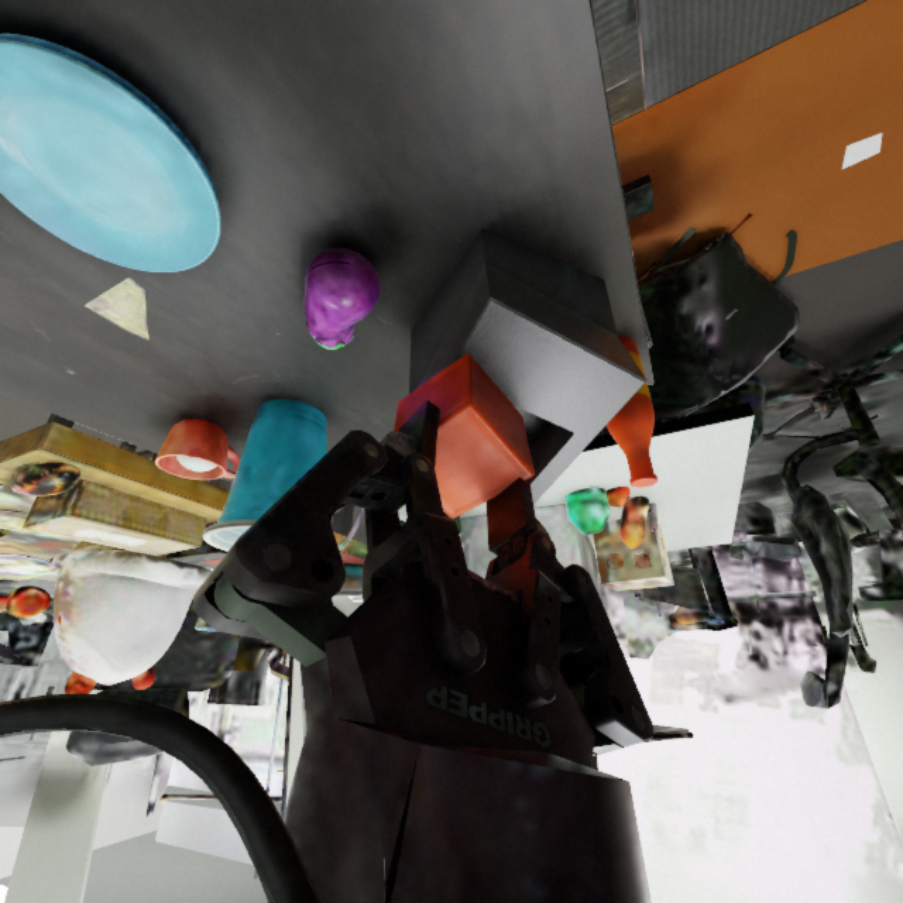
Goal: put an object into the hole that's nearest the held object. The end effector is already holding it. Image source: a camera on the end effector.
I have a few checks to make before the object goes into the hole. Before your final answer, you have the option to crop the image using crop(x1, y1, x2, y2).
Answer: crop(220, 190, 640, 610)
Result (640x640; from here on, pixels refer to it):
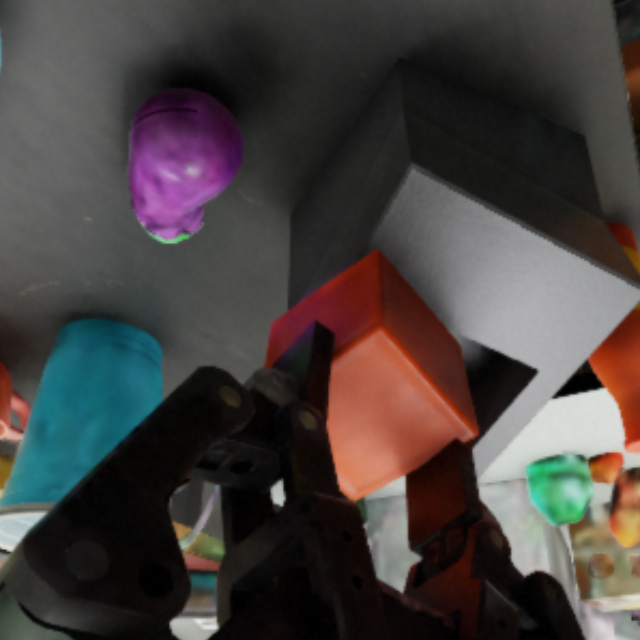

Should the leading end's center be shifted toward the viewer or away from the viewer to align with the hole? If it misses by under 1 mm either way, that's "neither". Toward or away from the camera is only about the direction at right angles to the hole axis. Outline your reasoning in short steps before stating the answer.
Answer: Leading end at (366, 334), hole at (446, 392)
Gap along the axis ≈ 0.7 mm
Pushed straight in, it lands at (366, 333)
Its miss has a component of 66.2 px toward the viewer
Scale that way ≈ 2.33 px/mm
Offset = 66.2 / 2.33 = 28.4 mm
=> Away

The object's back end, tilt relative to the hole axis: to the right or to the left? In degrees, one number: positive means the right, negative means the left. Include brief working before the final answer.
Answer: Leading end at (366, 334)
30 mm back along its center line: (365, 390)
If it were straight, that would be at (366, 390)
The difference has a component of 1.1 px to the left
At about 3.33 px/mm, that's 1.1 / 3.33 = 0.3 mm
Its back end leans asin(0.3 / 30) = 1° that way, so its leading end points to the right
=> -1

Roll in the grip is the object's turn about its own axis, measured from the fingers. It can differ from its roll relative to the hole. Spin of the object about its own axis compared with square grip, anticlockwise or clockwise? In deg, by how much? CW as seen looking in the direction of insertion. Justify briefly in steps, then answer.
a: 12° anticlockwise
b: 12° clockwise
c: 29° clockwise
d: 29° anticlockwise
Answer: Across its leading end, its midline runs from (314, 368) to (422, 297)
Square in the fingers, that would run from (324, 376) to (412, 288)
So it's rolled about 12° clockwise
=> b

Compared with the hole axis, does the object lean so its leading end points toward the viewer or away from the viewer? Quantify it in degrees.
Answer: 0°

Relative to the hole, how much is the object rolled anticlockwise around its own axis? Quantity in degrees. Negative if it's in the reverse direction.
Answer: -24

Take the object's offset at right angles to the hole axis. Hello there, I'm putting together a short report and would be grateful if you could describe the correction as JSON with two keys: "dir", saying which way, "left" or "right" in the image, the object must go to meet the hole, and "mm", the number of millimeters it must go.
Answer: {"dir": "right", "mm": 25.7}

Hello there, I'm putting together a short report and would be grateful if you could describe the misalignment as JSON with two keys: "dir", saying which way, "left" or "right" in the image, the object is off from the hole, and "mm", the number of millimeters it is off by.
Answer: {"dir": "left", "mm": 25.7}

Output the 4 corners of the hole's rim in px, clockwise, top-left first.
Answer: (423, 316), (540, 370), (466, 456), (357, 412)

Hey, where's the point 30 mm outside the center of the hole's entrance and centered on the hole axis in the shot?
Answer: (455, 450)
